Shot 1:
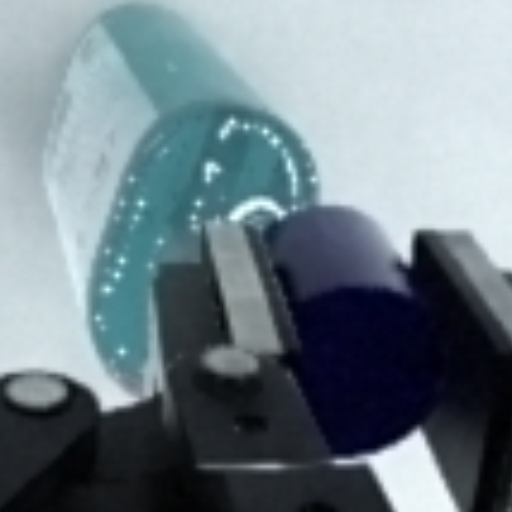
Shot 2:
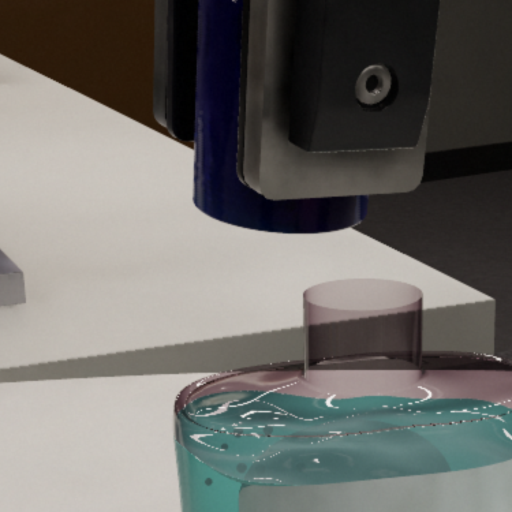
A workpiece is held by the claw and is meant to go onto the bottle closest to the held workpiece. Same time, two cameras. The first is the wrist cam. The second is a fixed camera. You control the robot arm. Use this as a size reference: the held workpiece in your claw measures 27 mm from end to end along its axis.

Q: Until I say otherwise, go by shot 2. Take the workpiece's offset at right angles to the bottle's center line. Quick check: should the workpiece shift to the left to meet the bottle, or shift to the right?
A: It should shift to the right.
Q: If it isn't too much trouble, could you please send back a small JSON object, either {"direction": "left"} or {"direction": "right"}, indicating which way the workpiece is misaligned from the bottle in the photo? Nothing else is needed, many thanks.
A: {"direction": "left"}
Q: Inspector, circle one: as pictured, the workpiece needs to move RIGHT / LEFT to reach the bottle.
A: Right
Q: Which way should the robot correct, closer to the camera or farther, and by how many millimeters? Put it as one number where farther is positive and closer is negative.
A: -6.7 mm
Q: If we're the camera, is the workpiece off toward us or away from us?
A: away from us
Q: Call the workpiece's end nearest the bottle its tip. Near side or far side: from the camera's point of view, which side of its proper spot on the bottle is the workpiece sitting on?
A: Far side
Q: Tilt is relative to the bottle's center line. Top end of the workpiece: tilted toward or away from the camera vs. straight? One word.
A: toward
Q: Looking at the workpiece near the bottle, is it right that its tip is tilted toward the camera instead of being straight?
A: No
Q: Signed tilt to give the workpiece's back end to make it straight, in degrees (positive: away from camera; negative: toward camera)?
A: +5°
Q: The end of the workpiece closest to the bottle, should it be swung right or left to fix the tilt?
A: It should be swung right.
